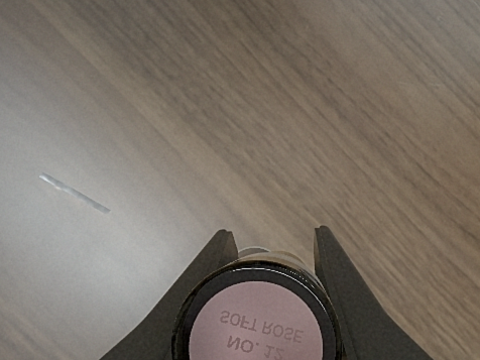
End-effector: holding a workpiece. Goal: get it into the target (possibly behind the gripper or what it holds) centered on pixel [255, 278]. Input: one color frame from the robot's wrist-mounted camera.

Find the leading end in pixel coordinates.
(278, 282)

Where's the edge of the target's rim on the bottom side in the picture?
(254, 309)

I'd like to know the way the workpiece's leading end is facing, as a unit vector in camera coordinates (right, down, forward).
[0.02, 0.02, 1.00]

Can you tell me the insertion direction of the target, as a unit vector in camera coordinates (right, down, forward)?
[-0.22, 0.12, 0.97]

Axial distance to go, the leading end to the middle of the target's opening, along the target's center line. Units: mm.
Hard to tell from nearly end-on: about 15 to 29 mm. A side view would settle it.

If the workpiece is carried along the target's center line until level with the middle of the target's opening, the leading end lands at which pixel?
(264, 282)

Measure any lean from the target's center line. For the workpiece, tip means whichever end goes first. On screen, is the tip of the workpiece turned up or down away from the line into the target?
up

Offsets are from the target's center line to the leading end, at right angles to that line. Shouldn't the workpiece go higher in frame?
Yes

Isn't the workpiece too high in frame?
No

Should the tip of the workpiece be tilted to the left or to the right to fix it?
The tip should be tilted to the left.

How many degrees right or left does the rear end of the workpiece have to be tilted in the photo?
13.8° right.
